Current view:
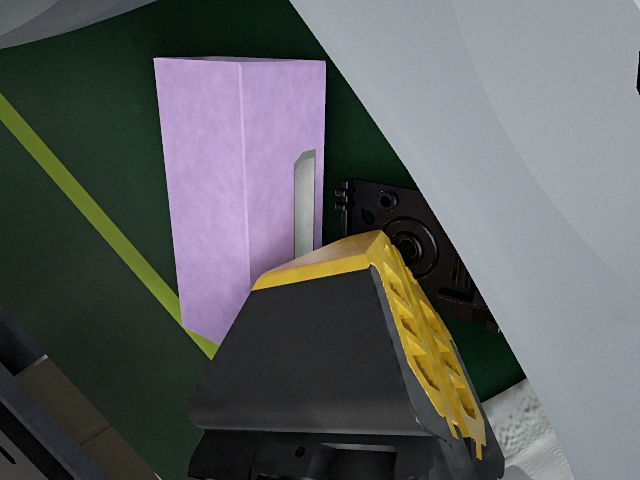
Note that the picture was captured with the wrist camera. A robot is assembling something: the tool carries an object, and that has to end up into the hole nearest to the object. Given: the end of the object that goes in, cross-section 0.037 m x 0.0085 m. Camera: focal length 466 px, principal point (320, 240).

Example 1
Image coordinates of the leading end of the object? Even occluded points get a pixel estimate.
(341, 235)

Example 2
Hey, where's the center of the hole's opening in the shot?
(304, 218)

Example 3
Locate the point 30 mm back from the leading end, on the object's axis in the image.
(429, 257)

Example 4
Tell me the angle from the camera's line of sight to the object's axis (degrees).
60°

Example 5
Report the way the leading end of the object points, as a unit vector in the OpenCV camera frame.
[-0.81, -0.22, 0.54]

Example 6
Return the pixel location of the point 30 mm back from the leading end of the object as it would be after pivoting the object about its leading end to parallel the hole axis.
(428, 259)

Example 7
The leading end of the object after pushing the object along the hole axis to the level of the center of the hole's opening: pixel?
(313, 227)

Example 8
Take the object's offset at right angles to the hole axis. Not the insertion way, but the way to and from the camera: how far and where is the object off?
6.7 mm too far from the camera
